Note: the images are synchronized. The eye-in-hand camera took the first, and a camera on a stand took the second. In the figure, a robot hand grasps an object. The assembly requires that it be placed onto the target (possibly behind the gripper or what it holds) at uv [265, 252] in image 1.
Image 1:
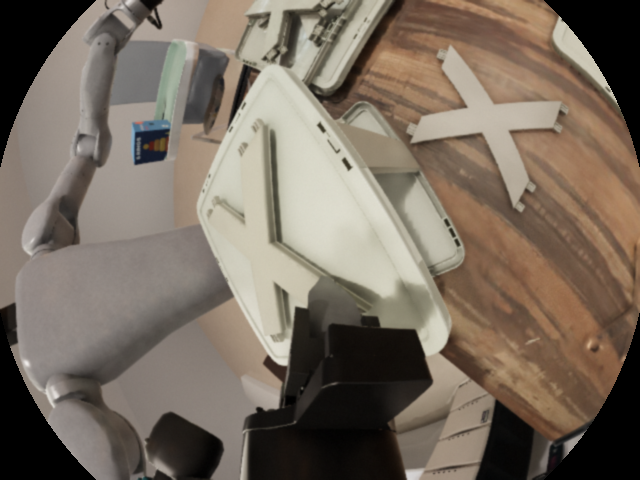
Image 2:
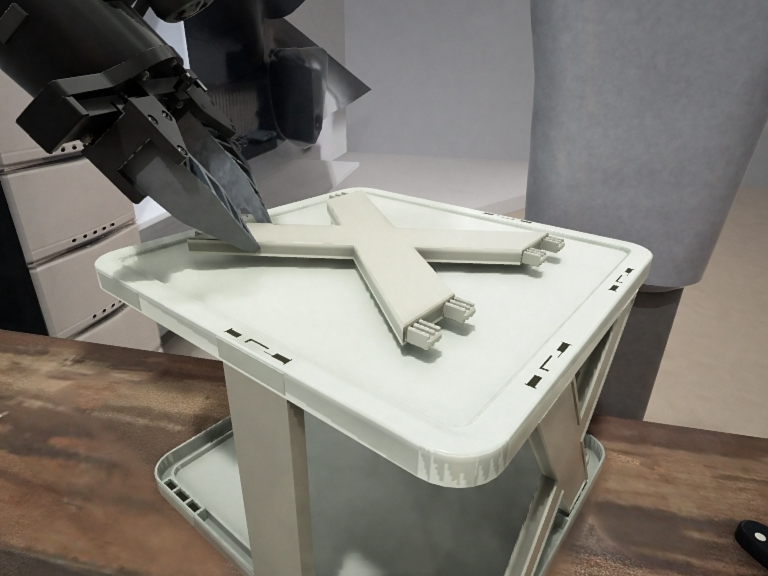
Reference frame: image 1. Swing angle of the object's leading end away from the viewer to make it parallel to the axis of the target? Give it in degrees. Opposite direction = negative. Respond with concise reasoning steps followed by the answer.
If it were straight, the object would be seen about 56° from end-on
It's seen about 56° from end-on
Its tail end leans 56 - 56 = 0°
So: 0
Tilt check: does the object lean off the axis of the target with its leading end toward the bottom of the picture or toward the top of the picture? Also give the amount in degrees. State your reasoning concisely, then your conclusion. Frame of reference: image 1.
Leading end at [266, 250]
10 mm back along its center line: [257, 253]
If it were straight, that would be at [257, 253]
The difference has a component of 0.1 px toward the top of the picture
At about 1.16 px/mm, that's 0.1 / 1.16 = 0.1 mm
Its tail end leans asin(0.1 / 10) = 1° that way, so its leading end points toward the bottom of the picture
So: 1° down
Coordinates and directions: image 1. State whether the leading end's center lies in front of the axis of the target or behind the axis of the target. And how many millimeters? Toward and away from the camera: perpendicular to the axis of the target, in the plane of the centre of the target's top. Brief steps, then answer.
Image 1: leading end at [266, 250], target at [265, 252]
Image 2: leading end at [375, 249], target at [386, 252]
Let g be the gap along the axis, d the offset away from image 1's camera, and s the offset downward in image 1
s ≈ -1.5 mm
In image 1 it looks -1.4 mm out along the axis: 0.83 g + 0.55 d = -1.4
In image 2 it looks -6.5 mm across the axis (right is positive): 0.76 d - 0.65 s = -6.5
Solving: g = 4.8 mm, d = -9.8 mm
So: 9.8 mm in front
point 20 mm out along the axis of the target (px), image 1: [248, 259]
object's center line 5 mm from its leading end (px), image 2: [375, 241]
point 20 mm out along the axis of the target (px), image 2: [387, 221]
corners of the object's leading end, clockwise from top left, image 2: [179, 248], [351, 198], [563, 250], [424, 355]
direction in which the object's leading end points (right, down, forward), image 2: [-0.02, 0.90, 0.43]
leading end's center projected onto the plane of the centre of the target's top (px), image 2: [375, 257]
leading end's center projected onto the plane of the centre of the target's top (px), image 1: [270, 248]
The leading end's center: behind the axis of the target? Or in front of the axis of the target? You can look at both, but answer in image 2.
in front
